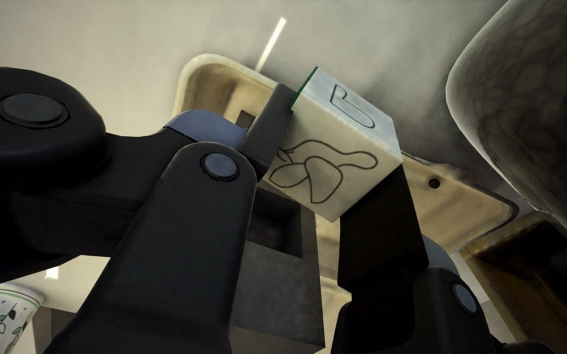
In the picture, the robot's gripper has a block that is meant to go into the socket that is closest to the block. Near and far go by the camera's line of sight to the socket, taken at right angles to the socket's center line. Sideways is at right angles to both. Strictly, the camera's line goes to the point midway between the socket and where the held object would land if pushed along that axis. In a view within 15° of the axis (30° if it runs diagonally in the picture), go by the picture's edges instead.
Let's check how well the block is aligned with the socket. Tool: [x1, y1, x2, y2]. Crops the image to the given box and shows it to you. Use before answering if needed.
[140, 80, 370, 310]
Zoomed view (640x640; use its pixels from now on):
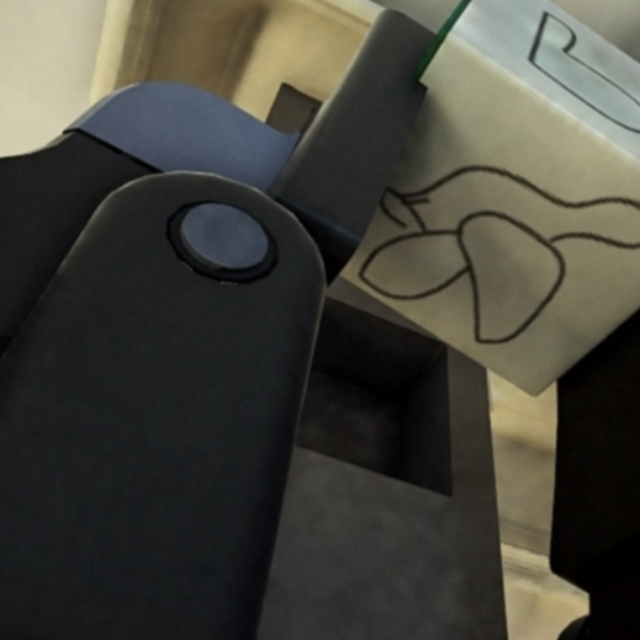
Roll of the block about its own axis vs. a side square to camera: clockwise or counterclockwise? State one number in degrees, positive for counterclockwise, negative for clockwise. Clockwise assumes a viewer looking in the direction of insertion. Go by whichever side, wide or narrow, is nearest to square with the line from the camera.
10
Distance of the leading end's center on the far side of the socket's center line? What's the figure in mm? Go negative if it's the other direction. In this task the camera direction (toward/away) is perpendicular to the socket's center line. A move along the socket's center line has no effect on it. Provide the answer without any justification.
0.4
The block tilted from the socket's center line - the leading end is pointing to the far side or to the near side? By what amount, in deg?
far side, 2°
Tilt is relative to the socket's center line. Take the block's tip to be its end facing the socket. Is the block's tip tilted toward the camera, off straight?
No.
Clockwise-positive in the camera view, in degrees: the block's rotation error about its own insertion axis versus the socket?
14°
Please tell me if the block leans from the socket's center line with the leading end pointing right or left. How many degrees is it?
left, 2°
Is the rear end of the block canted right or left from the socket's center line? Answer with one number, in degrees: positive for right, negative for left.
2
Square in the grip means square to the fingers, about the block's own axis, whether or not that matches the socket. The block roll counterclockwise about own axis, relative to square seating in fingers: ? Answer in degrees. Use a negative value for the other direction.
-5
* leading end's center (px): (446, 259)
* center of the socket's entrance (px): (355, 377)
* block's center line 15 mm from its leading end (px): (513, 175)
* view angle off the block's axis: 56°
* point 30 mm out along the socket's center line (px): (456, 236)
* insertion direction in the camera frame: [-0.46, 0.68, 0.57]
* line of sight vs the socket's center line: 46°
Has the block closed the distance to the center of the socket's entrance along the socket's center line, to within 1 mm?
no
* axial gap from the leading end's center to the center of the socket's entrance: 26.2 mm
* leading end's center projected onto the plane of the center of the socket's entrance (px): (360, 379)
